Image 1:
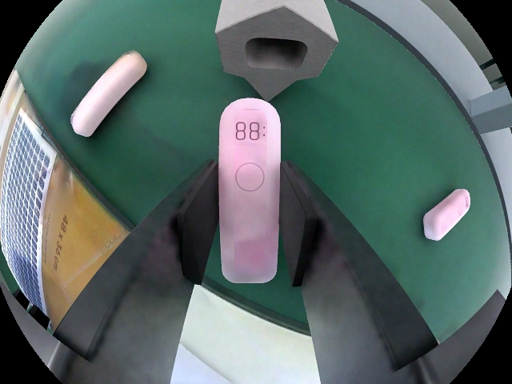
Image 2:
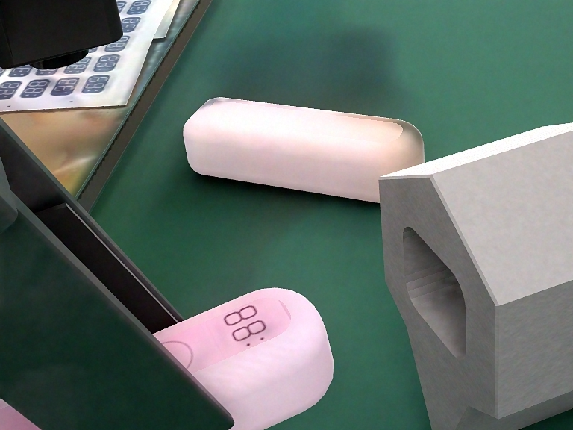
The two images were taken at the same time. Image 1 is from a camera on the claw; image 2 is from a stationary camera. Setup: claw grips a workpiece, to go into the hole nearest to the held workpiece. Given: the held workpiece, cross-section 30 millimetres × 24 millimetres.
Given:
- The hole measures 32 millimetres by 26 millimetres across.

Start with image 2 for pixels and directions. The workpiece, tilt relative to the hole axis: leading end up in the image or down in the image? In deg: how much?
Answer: Up, 5°
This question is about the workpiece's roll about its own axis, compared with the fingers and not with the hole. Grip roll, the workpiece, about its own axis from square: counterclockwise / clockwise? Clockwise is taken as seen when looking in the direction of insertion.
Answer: Clockwise
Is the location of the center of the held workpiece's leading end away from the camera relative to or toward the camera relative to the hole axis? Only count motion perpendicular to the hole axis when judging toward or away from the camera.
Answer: Away
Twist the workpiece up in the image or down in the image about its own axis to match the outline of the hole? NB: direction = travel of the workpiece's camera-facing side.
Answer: Up
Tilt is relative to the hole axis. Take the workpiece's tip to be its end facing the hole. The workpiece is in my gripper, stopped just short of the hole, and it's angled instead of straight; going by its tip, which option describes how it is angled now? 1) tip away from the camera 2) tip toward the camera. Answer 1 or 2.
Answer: 2
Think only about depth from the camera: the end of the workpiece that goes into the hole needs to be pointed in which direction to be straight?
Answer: Away from the camera
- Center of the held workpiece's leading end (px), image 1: (250,102)
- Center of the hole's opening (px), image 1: (275,55)
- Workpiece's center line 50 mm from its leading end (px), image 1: (249,196)
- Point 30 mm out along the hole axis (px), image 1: (277,101)
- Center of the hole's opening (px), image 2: (433,292)
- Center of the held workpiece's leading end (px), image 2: (323,330)
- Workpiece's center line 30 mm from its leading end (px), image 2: (214,378)
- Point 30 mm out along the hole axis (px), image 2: (320,330)
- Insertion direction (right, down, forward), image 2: [0.93, -0.29, 0.25]
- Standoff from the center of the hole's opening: 25.1 mm
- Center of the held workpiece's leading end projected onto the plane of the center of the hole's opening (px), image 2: (411,300)
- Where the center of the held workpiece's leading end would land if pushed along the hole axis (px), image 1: (251,66)
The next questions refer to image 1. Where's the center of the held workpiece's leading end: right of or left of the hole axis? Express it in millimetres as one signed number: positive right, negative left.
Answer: -13.5
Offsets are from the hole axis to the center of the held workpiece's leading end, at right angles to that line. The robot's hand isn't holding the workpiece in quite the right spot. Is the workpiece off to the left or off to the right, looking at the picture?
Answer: It's off to the left.
